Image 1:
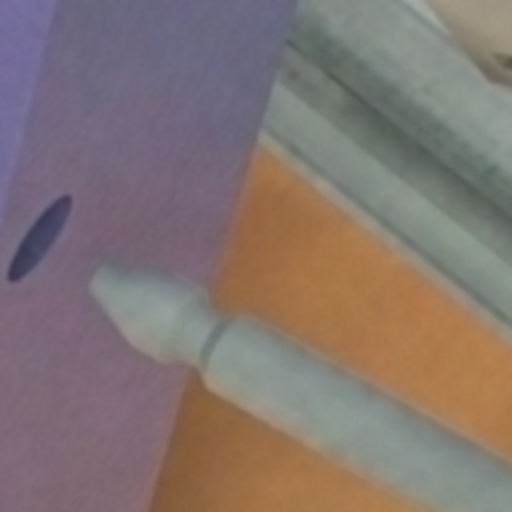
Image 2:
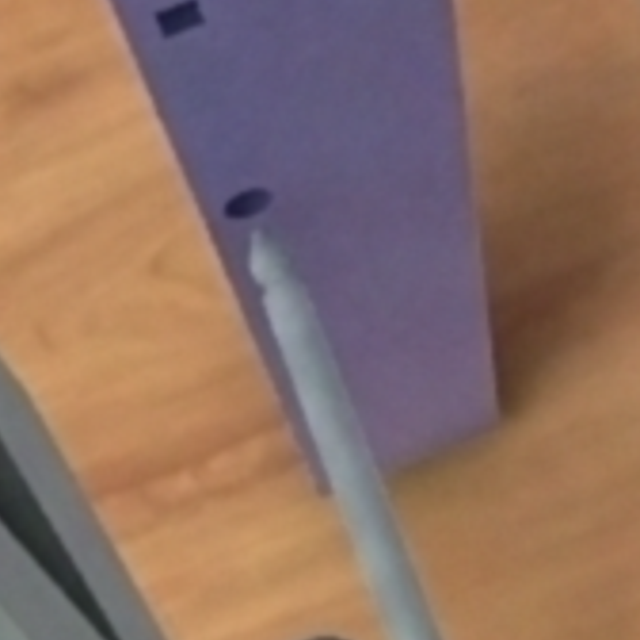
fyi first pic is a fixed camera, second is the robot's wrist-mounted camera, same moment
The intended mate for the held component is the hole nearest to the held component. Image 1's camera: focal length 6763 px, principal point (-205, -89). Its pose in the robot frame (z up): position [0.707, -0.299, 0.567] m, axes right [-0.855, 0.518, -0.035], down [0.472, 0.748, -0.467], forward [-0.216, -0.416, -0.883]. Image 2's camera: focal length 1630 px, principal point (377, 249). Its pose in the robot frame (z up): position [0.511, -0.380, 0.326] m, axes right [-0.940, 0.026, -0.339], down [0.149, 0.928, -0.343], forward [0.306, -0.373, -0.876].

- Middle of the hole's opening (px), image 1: (39, 238)
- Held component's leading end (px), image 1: (96, 276)
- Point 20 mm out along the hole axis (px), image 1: (265, 396)
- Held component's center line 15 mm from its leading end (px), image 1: (269, 374)
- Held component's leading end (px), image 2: (260, 232)
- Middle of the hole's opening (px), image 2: (248, 204)
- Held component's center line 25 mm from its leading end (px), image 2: (313, 371)
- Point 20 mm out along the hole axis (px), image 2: (293, 322)
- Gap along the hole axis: 5 mm
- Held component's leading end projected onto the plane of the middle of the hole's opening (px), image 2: (249, 204)
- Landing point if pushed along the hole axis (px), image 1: (41, 238)
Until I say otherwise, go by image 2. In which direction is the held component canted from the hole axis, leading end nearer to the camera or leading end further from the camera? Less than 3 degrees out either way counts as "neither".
Further
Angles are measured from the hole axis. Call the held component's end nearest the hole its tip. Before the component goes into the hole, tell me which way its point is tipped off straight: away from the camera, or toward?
Away
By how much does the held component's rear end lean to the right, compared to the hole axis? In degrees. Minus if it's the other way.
0
